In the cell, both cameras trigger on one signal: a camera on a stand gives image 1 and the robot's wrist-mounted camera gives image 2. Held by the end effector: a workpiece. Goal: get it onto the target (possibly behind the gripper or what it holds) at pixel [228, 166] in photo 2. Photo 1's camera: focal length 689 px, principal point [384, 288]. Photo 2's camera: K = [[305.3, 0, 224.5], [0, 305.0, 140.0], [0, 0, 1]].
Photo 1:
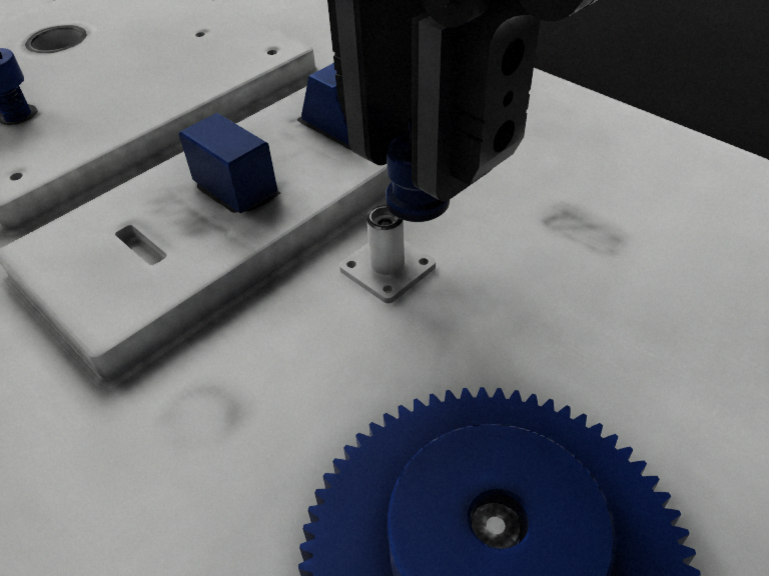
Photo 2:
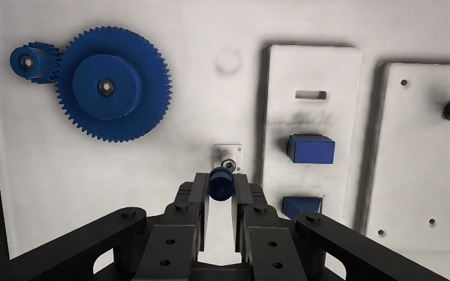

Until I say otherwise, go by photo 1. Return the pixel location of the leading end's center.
[417, 202]
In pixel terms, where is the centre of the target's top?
[384, 216]
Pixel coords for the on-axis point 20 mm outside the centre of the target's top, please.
[380, 141]
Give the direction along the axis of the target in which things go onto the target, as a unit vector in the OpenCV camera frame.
[0.04, 0.69, 0.72]
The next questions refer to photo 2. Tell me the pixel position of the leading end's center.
[221, 178]
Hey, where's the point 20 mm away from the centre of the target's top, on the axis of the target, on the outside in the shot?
[229, 178]
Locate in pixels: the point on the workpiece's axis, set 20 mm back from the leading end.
[220, 193]
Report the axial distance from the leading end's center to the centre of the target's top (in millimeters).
1.8 mm
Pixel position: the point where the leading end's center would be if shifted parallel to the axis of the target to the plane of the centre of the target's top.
[221, 177]
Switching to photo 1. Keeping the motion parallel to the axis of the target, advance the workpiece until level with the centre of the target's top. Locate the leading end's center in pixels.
[417, 208]
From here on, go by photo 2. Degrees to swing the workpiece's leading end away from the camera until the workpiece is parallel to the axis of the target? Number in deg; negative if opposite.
+1
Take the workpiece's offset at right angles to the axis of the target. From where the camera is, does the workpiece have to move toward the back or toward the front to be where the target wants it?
front
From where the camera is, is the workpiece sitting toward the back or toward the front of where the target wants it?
back
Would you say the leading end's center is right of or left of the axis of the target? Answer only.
Left
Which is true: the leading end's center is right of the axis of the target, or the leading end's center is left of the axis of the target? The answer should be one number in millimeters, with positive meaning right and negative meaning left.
-4.1
